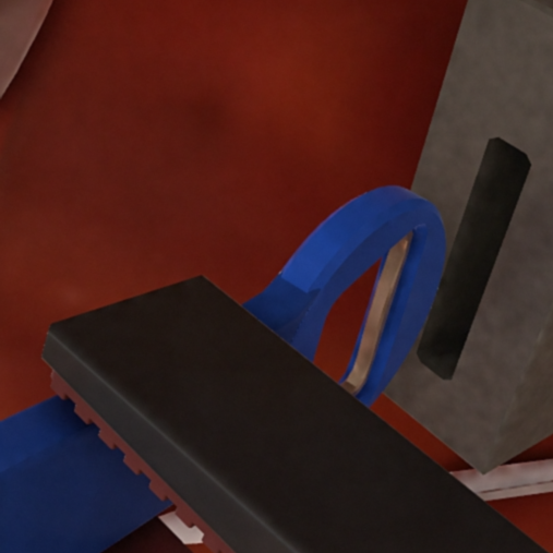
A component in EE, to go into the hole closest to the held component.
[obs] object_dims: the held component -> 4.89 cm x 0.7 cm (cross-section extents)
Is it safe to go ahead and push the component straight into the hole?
Not yet. Swing the component's back end 6° toward the top of the picture and 7° further from the camera, pivoting on its leading end. Then slide it straight in.

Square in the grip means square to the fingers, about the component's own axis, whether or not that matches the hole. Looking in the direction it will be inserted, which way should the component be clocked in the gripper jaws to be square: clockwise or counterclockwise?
Clockwise

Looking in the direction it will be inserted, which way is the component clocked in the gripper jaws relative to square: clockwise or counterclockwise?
Counterclockwise
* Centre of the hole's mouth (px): (469, 266)
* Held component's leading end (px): (423, 283)
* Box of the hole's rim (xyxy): [414, 132, 533, 384]
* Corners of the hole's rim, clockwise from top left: (491, 132), (533, 158), (449, 384), (414, 357)
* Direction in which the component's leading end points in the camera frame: [0.52, -0.34, 0.78]
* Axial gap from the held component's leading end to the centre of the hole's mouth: 13.8 mm
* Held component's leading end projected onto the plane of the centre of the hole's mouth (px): (469, 267)
